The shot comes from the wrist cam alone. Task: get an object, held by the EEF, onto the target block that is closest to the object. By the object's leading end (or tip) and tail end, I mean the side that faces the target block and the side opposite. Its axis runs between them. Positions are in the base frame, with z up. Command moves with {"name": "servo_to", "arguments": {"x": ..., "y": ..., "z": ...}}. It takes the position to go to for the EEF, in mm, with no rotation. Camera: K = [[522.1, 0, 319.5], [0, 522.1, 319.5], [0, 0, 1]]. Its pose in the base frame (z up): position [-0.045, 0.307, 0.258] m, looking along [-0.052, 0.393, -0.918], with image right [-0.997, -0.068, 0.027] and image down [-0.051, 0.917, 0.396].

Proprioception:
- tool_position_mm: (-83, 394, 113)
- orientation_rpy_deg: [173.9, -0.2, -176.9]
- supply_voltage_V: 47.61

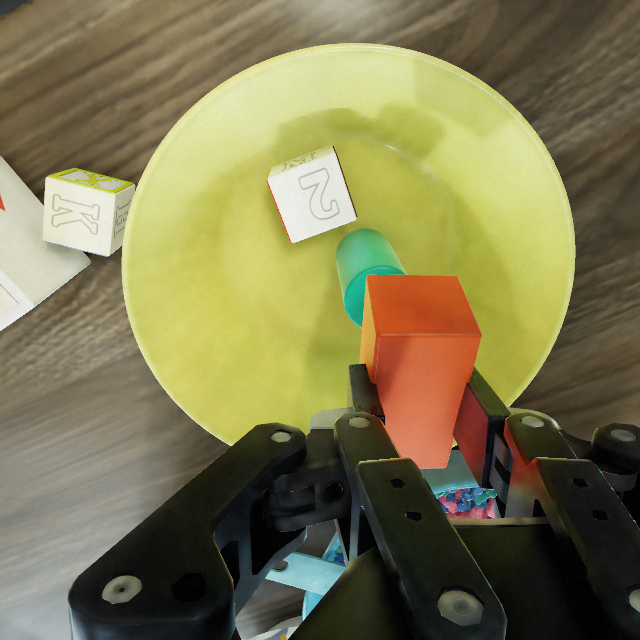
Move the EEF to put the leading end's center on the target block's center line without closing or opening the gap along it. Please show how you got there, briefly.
Now at (-83, 394, 113)
Move by (4, -4, 0)
x: -83 + 4 = -79
y: 394 - 4 = 390
z: 113 + 0 = 113
Answer: {"name": "servo_to", "arguments": {"x": -79, "y": 390, "z": 113}}
